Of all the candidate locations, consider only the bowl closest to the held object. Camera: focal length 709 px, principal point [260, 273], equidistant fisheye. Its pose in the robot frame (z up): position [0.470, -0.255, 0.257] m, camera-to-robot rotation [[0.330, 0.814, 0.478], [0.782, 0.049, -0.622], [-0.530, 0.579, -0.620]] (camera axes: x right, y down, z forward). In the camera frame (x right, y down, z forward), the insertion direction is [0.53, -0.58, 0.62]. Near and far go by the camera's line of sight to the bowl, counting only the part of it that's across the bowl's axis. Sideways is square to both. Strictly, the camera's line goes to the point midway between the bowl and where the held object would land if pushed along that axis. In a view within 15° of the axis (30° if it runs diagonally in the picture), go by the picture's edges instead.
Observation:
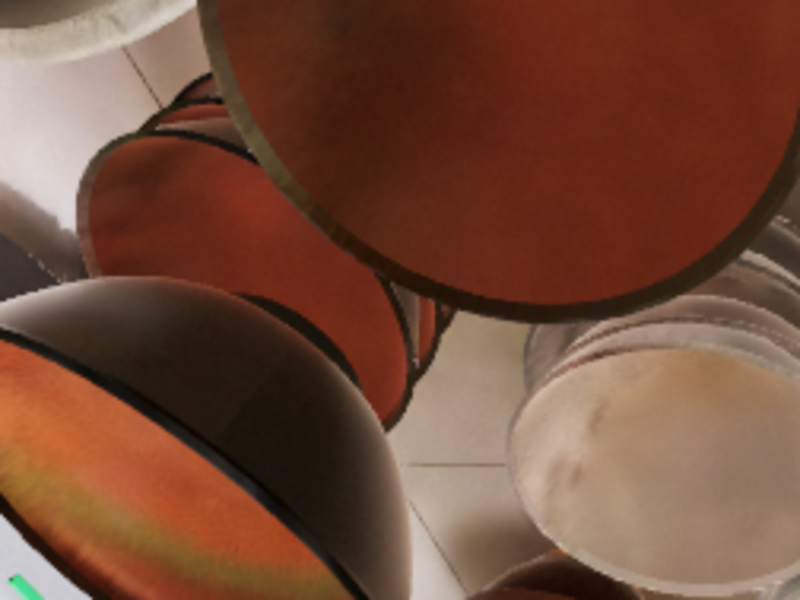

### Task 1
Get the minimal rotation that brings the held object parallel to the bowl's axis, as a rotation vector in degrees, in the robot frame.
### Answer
[1, 1, 0]

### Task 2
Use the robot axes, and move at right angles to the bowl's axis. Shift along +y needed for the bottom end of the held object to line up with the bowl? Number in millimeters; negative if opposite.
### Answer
-34.5

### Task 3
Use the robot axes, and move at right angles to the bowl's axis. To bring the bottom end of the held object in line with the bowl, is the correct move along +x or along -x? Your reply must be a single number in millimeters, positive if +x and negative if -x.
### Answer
2.0

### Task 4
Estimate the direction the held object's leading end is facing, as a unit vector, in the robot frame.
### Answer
[0.01, -0.02, -1.00]

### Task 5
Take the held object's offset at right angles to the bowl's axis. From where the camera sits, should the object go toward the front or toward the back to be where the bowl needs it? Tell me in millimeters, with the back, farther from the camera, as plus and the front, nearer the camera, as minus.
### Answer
+27.3 mm

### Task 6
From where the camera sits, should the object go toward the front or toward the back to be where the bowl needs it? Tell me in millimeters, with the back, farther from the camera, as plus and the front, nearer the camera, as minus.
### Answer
+27.3 mm

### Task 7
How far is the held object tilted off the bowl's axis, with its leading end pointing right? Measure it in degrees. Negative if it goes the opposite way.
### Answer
0
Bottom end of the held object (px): [276, 371]
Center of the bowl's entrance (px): [226, 311]
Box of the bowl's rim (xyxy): [82, 138, 406, 448]
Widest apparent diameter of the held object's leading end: 198 px
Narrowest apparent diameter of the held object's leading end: 113 px
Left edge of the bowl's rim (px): [84, 189]
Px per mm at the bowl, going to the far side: 1.9
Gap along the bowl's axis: 22.8 mm
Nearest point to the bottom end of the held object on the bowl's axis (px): [182, 360]
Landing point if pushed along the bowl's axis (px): [319, 316]
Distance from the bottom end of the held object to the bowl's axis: 34.6 mm
